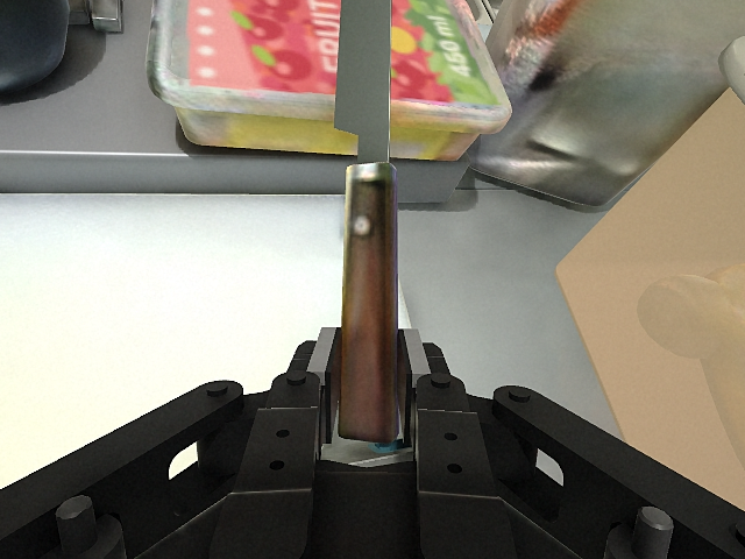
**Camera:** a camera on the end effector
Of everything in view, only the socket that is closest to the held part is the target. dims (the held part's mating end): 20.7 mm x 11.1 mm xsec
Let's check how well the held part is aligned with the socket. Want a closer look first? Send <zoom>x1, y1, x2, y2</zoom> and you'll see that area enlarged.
<zoom>280, 230, 520, 470</zoom>
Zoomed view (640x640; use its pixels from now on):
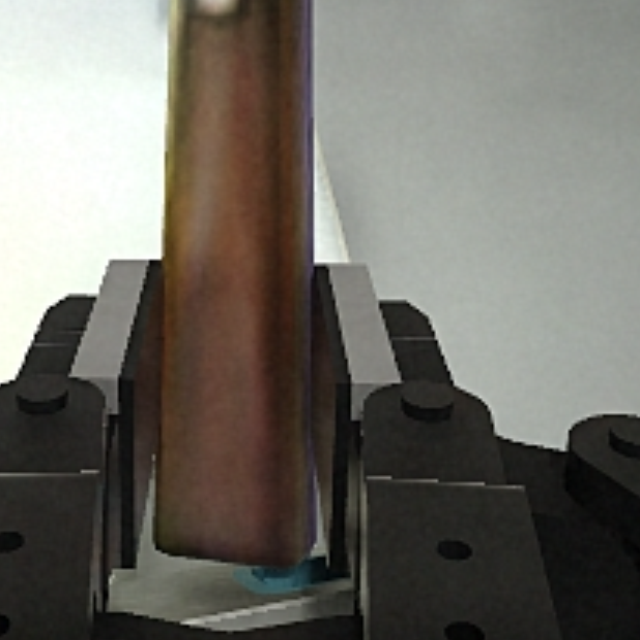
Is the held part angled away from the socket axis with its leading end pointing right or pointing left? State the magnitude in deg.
6 deg left
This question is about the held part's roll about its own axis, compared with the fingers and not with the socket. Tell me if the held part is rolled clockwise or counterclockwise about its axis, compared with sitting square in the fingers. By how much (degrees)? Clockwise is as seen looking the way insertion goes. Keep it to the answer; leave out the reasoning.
19 deg clockwise
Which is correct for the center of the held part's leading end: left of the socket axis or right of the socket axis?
Left
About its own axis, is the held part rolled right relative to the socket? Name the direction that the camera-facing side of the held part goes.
No
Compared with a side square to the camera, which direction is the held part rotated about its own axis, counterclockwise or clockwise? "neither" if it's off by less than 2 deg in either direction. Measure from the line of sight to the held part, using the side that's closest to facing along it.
Clockwise
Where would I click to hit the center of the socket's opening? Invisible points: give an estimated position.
[336, 565]
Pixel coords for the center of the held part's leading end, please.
[234, 556]
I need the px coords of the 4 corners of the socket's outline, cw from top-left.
[245, 569], [392, 543], [431, 561], [274, 591]
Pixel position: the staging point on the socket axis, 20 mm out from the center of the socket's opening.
[321, 411]
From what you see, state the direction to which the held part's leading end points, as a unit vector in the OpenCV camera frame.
[-0.01, 1.00, -0.07]
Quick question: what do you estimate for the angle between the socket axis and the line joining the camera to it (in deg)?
75
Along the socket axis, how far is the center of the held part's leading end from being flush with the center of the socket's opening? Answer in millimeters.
2 mm
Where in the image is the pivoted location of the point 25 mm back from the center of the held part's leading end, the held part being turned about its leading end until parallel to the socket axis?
[216, 365]
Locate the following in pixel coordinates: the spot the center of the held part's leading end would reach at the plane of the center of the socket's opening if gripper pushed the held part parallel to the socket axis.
[236, 574]
